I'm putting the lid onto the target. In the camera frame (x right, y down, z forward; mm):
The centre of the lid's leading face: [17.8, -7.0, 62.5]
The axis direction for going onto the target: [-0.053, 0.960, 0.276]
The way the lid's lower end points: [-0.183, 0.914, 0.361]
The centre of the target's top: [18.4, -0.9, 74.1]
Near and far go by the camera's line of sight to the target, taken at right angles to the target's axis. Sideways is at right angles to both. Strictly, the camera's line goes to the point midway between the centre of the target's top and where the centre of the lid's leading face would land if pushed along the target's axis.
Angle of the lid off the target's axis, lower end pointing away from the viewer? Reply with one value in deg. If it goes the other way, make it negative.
+3
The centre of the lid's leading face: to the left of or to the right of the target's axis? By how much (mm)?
right, 1.5 mm
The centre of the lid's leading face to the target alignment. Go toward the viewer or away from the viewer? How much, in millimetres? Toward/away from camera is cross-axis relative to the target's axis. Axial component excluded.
away, 9.4 mm
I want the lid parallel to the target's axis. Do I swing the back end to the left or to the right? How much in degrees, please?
left, 9 deg
